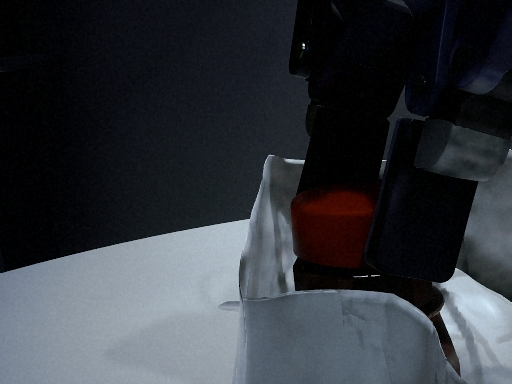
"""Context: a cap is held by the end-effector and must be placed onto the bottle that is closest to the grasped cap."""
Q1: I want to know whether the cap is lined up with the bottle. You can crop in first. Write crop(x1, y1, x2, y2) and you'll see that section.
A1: crop(200, 74, 510, 384)
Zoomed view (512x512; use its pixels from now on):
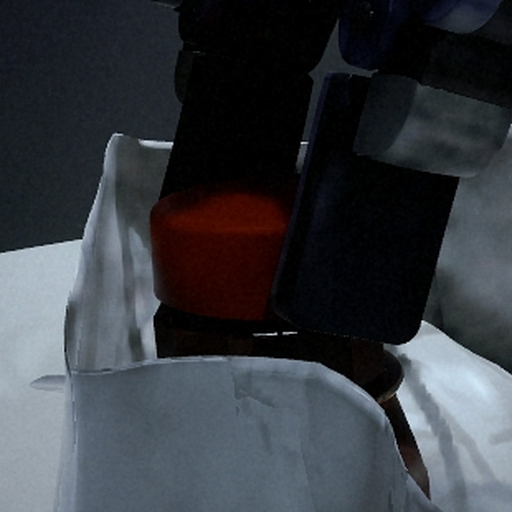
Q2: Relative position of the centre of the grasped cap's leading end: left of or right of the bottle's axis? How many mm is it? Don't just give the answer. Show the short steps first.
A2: Leading end at (285, 282), bottle at (266, 302)
Gap along the axis ≈ 2.8 mm
Pushed straight on, it lands at (286, 298)
Its miss has a component of 21.1 px right
Scale that way ≈ 6.07 px/mm
Offset = 21.1 / 6.07 = 3.5 mm
=> right, 3.5 mm
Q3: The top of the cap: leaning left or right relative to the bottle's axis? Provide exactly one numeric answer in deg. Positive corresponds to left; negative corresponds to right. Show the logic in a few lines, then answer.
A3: Leading end at (285, 282)
10 mm back along its center line: (282, 223)
If it were straight, that would be at (280, 223)
The difference has a component of 2.1 px right
At about 6.13 px/mm, that's 2.1 / 6.13 = 0.3 mm
Its top leans asin(0.3 / 10) = 2° that way, so its leading end points left
=> -2
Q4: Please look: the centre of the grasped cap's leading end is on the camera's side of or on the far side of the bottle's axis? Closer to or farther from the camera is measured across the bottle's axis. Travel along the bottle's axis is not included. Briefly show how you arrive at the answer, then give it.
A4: Leading end at (285, 282), bottle at (266, 302)
Gap along the axis ≈ 2.8 mm
Pushed straight on, it lands at (286, 298)
Its miss has a component of 2.6 px away from the camera
Scale that way ≈ 1.74 px/mm
Offset = 2.6 / 1.74 = 1.5 mm
=> far side
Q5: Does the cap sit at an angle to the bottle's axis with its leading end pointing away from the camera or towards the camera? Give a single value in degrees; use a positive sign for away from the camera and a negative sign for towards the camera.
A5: -1
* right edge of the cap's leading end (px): (420, 275)
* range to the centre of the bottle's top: 21.5 cm
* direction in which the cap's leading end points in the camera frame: [0.08, 0.98, 0.18]
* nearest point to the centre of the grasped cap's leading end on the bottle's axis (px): (264, 286)
